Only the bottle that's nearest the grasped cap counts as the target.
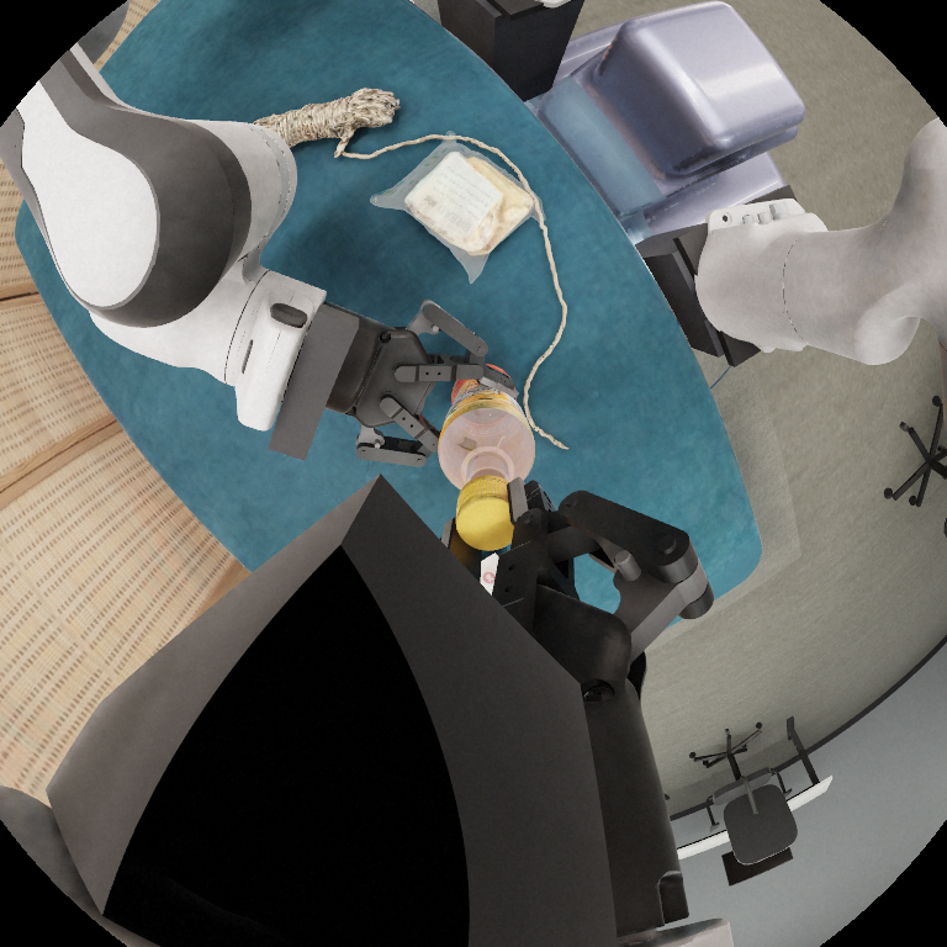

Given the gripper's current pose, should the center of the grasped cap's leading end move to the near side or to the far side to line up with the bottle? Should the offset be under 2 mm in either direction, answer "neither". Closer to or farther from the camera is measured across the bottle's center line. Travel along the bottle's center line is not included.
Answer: far side
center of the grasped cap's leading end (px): (488, 503)
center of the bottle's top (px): (488, 486)
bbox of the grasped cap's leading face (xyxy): [457, 475, 519, 529]
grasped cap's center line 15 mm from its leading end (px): (488, 519)
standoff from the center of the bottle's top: 29 mm
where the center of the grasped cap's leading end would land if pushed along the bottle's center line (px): (487, 477)
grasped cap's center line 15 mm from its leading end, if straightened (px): (489, 519)
